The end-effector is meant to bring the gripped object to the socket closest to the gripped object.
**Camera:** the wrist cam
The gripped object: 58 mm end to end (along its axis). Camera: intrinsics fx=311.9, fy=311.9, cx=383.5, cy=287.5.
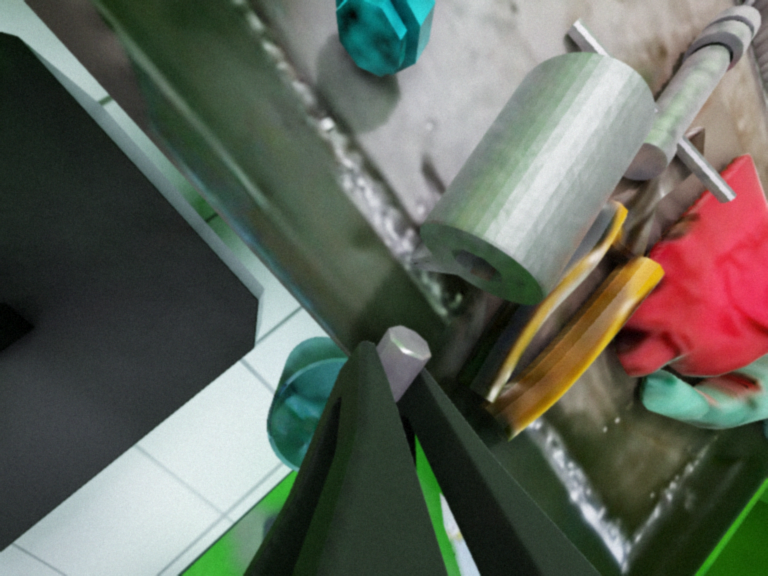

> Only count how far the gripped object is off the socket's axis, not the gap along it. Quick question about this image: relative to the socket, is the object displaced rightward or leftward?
It's displaced leftward.
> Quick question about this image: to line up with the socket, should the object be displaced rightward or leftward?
It should be displaced rightward.
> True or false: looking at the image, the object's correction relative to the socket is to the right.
True
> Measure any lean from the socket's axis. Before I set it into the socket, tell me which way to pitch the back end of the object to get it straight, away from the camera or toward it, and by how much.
Toward the camera by 26°
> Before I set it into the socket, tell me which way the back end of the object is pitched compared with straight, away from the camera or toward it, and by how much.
Away from the camera by 26°
